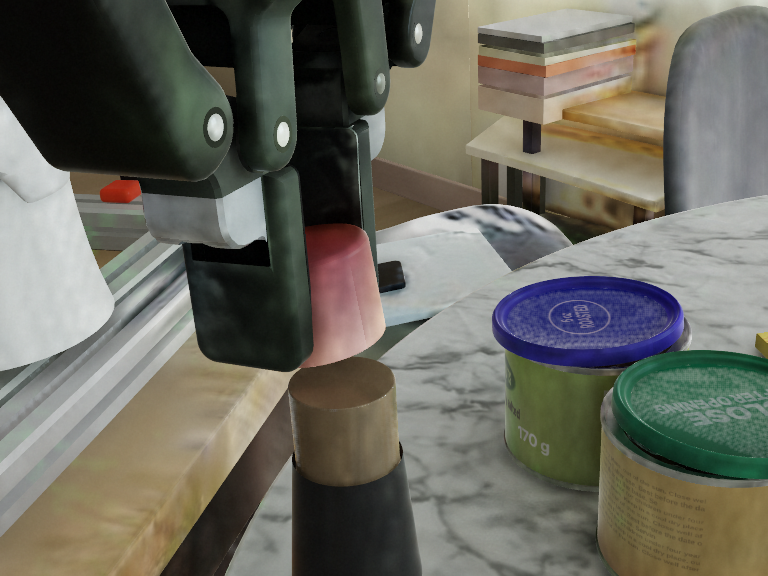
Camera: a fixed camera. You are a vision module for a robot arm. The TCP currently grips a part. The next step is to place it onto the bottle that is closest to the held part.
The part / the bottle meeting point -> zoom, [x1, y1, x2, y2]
[180, 190, 460, 470]
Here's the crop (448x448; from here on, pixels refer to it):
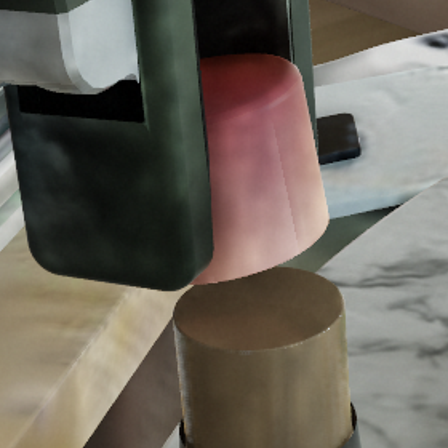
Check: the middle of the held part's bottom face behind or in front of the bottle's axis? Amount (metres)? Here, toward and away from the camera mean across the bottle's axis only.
behind, 0.0012 m
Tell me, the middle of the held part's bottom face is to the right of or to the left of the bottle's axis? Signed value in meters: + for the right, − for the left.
-0.0029
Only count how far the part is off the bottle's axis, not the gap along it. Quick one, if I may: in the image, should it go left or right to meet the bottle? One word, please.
right
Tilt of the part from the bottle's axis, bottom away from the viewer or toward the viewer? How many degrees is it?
toward, 4°
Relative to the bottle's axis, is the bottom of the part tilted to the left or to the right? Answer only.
right
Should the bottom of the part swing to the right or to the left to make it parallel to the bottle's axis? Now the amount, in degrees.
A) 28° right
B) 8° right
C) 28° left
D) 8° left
D
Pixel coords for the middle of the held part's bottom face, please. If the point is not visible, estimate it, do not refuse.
(228,237)
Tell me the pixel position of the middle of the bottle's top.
(258,306)
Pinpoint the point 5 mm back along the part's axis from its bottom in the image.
(219,200)
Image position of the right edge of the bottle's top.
(345,298)
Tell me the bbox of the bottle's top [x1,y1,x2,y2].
[172, 265, 344, 350]
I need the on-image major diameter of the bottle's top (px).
172 px
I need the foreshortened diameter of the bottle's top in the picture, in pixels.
84 px
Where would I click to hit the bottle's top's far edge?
(254,265)
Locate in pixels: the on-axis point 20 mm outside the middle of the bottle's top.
(246,157)
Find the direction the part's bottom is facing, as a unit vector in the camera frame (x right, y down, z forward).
[0.20, 0.92, 0.35]
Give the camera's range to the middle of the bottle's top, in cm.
20.0 cm
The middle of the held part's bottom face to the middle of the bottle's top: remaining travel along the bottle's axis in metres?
0.0091 m
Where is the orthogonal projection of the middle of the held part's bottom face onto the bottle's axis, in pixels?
(253,240)
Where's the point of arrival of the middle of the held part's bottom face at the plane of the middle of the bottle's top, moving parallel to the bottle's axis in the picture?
(234,303)
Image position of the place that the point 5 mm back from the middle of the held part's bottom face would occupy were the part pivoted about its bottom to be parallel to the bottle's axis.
(225,200)
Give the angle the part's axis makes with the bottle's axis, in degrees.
9°
